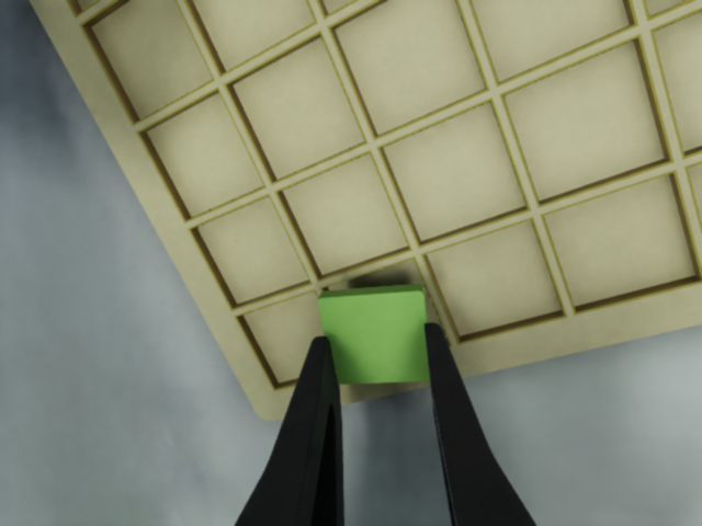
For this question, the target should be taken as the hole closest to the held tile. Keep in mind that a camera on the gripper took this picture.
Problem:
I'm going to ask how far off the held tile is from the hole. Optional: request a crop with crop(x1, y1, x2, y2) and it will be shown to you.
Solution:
crop(270, 200, 530, 460)
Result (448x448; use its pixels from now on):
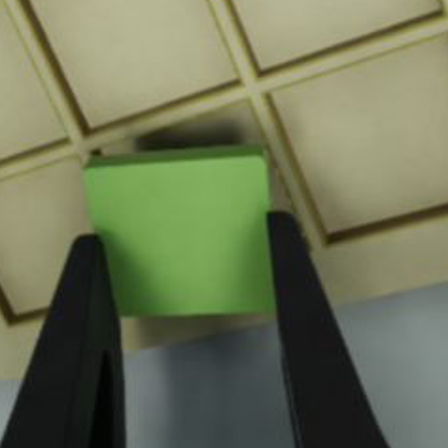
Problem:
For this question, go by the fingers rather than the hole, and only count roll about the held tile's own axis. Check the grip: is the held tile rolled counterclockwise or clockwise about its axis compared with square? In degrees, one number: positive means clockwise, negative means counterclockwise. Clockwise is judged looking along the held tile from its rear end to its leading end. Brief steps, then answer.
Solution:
Across its leading end, its midline runs from (100, 231) to (274, 221)
Square in the fingers, that would run from (100, 231) to (274, 222)
So it's rolled about 0°
Answer: 0
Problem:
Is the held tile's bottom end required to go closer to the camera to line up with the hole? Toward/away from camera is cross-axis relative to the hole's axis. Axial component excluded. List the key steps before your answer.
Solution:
Leading end at (185, 226), hole at (198, 200)
Gap along the axis ≈ 11.8 mm
Pushed straight in, it lands at (200, 190)
Its miss has a component of 10.0 px closer to the camera
Scale that way ≈ 5.65 px/mm
Offset = 10.0 / 5.65 = 1.8 mm
Answer: No
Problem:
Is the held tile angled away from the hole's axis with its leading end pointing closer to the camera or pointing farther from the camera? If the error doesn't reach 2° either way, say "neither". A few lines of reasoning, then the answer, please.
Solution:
If it were straight, the held tile would be seen about 31° from end-on
It's seen about 32° from end-on
Its rear end leans 32 - 31 = 1° farther from the camera, so its leading end points closer to the camera
Answer: neither
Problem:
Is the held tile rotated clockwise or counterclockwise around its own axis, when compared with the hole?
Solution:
Clockwise
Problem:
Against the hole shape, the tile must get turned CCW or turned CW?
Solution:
CCW
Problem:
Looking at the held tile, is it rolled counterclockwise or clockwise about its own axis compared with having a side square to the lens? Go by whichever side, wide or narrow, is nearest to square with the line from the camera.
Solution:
Counterclockwise
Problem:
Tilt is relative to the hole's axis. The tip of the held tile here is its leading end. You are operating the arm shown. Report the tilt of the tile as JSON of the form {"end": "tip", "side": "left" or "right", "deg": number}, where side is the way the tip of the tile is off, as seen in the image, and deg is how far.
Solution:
{"end": "tip", "side": "left", "deg": 7}
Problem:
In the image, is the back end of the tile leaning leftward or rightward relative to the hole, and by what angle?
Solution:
Rightward, 7°
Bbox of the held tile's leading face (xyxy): [85, 141, 282, 302]
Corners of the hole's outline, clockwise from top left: (90, 152), (247, 100), (309, 249), (155, 288)
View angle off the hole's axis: 29°
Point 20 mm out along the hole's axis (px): (172, 267)
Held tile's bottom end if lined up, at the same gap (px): (183, 237)
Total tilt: 7°
